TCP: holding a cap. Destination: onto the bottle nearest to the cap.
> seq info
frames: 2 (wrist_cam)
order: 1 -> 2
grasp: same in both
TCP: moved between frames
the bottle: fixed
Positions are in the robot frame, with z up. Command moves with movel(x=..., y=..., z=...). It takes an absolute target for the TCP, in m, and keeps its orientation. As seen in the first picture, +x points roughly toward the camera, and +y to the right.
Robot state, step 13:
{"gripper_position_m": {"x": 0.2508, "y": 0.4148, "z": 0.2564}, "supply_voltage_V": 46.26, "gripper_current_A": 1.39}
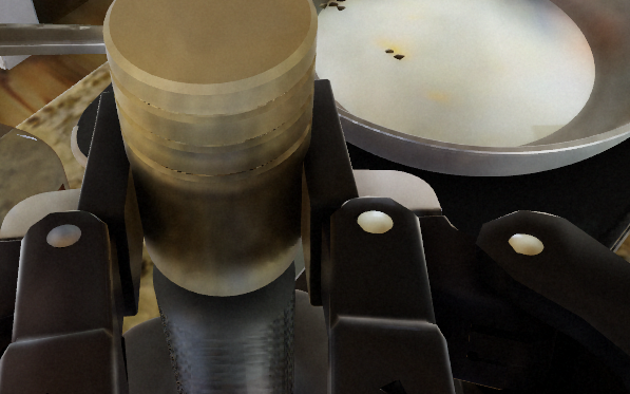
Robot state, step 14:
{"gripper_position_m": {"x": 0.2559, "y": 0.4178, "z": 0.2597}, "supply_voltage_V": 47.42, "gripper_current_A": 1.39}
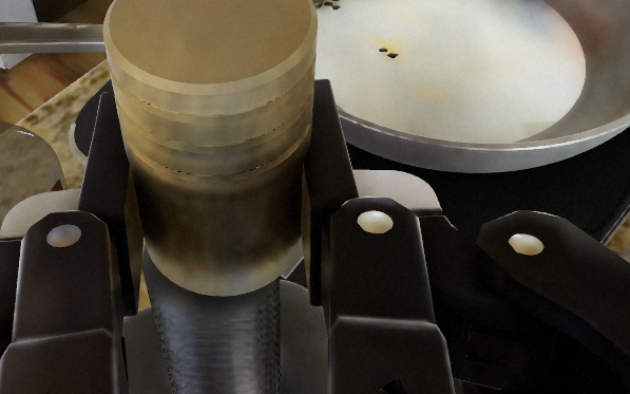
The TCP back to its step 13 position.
movel(x=0.2508, y=0.4148, z=0.2564)

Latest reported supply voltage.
47.42 V
